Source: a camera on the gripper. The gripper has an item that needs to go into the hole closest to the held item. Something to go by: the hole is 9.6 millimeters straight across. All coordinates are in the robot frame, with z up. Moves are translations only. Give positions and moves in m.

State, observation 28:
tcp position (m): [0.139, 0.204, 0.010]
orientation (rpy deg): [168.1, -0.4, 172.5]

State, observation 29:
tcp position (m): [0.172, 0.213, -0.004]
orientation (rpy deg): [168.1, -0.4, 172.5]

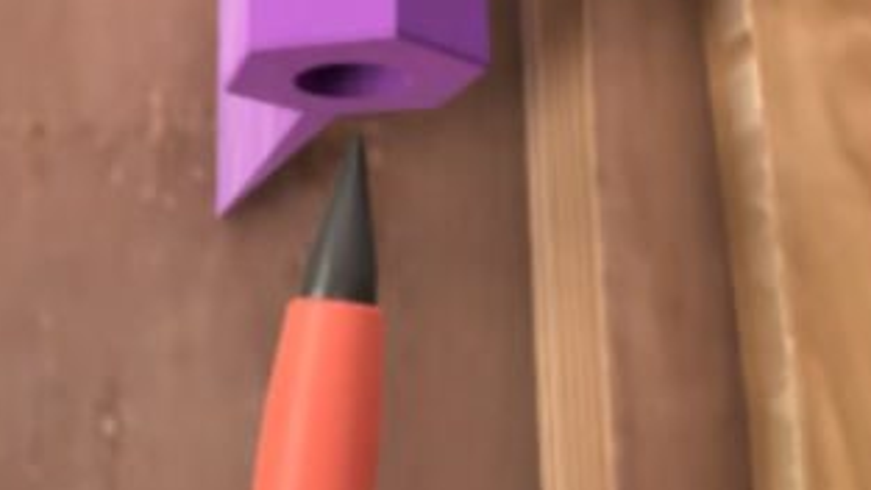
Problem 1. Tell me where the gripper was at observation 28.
[0.139, 0.204, 0.010]
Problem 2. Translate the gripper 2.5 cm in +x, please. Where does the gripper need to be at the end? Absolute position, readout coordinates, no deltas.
[0.197, 0.213, -0.004]
